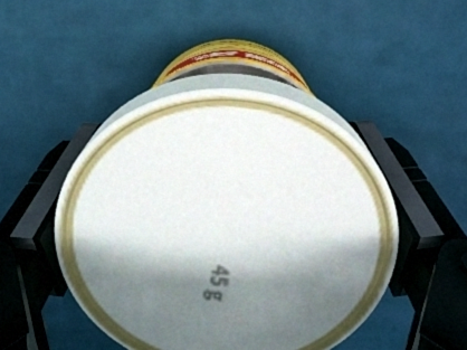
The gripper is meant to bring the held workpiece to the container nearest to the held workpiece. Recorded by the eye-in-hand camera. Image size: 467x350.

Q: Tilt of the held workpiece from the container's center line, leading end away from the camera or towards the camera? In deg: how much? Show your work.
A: Leading end at (226, 219)
10 mm back along its center line: (225, 253)
If it were straight, that would be at (225, 250)
The difference has a component of 3.8 px away from the camera
At about 4.15 px/mm, that's 3.8 / 4.15 = 0.9 mm
Its tail end leans asin(0.9 / 10) = 5° that way, so its leading end points towards the camera
So: towards, 5°
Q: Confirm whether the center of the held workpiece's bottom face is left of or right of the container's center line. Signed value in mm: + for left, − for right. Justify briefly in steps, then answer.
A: Leading end at (226, 219), container at (229, 167)
Gap along the axis ≈ 30.7 mm
Pushed straight on, it lands at (228, 157)
Its miss has a component of 1.0 px left
Scale that way ≈ 3.1 px/mm
Offset = 1.0 / 3.1 = 0.3 mm
So: 0.3
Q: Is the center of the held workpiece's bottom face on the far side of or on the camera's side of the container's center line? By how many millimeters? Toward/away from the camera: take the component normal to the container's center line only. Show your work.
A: Leading end at (226, 219), container at (229, 167)
Gap along the axis ≈ 30.7 mm
Pushed straight on, it lands at (228, 157)
Its miss has a component of 10.0 px towards the camera
Scale that way ≈ 2.89 px/mm
Offset = 10.0 / 2.89 = 3.5 mm
So: camera's side, 3.5 mm
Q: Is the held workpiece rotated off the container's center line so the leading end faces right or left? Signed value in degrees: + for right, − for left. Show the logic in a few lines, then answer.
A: Leading end at (226, 219)
10 mm back along its center line: (225, 253)
If it were straight, that would be at (225, 250)
The difference has a component of 0.0 px left
At about 4.63 px/mm, that's 0.0 / 4.63 = 0.0 mm
Its tail end leans asin(0.0 / 10) = 0° that way
So: 0
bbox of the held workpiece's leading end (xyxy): [70, 74, 383, 338]
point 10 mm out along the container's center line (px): (228, 184)
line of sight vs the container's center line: 29°
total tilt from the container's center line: 5°
